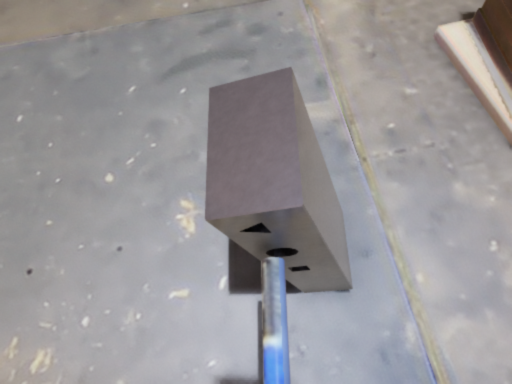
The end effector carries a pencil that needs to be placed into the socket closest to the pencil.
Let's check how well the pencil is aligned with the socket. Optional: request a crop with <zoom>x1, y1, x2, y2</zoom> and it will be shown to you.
<zoom>170, 220, 330, 380</zoom>
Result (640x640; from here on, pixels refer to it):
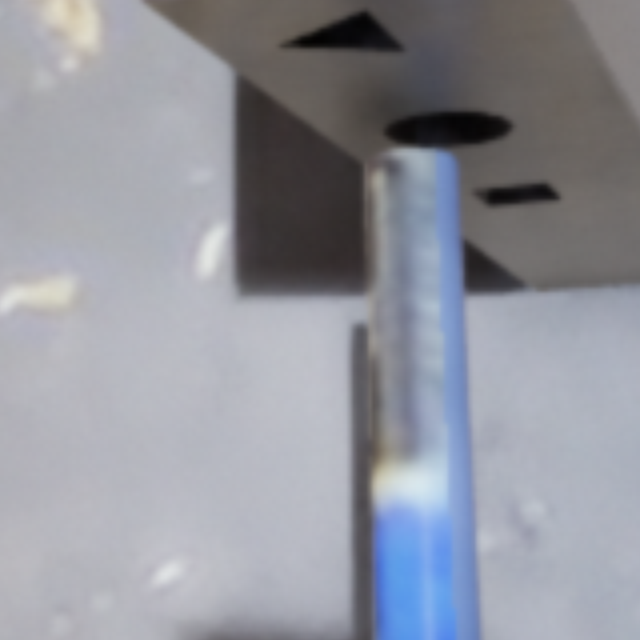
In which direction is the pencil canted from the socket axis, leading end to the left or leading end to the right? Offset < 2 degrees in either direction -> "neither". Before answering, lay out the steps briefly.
Leading end at [411, 163]
30 mm back along its center line: [424, 523]
If it were straight, that would be at [427, 525]
The difference has a component of 3.1 px to the left
At about 12.37 px/mm, that's 3.1 / 12.37 = 0.3 mm
Its rear end leans asin(0.3 / 30) = 1° that way, so its leading end points to the right
Answer: neither
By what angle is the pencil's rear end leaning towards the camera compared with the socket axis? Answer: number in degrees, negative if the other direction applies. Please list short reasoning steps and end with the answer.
If it were straight, the pencil would be seen about 76° from end-on
It's seen about 71° from end-on
Its rear end leans 76 - 71 = 5° nearer to the camera, so its leading end points further from the camera
Answer: 5
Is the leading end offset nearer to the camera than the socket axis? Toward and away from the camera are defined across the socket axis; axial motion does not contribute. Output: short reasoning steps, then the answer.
Leading end at [411, 163], socket at [448, 130]
Gap along the axis ≈ 3.8 mm
Pushed straight in, it lands at [409, 122]
Its miss has a component of 9.6 px nearer to the camera
Scale that way ≈ 2.95 px/mm
Offset = 9.6 / 2.95 = 3.3 mm
Answer: Yes
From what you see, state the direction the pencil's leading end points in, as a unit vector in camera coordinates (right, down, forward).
[-0.01, -0.87, 0.49]
